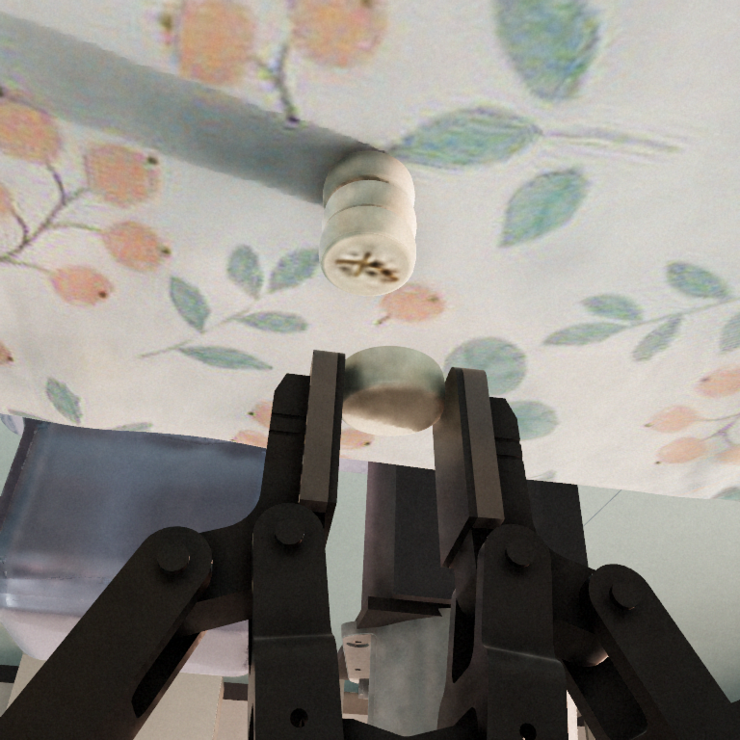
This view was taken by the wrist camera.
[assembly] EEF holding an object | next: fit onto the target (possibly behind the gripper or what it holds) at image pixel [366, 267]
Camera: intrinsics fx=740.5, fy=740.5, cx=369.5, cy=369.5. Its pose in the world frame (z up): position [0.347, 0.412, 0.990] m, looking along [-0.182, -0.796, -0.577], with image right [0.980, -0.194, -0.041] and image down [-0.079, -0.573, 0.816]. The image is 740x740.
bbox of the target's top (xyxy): [319, 232, 413, 298]

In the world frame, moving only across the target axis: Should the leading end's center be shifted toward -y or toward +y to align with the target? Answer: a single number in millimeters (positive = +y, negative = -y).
+1.6
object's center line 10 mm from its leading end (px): (389, 411)
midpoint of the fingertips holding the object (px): (391, 409)
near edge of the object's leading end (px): (392, 342)

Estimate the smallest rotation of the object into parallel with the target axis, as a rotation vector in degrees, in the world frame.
[-2, -1, 0]

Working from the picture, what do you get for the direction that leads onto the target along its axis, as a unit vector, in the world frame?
[0.00, 0.00, -1.00]
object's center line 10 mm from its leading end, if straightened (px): (388, 411)
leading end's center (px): (390, 373)
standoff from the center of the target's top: 32.3 mm
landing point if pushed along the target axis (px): (393, 268)

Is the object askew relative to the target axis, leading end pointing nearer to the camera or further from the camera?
nearer
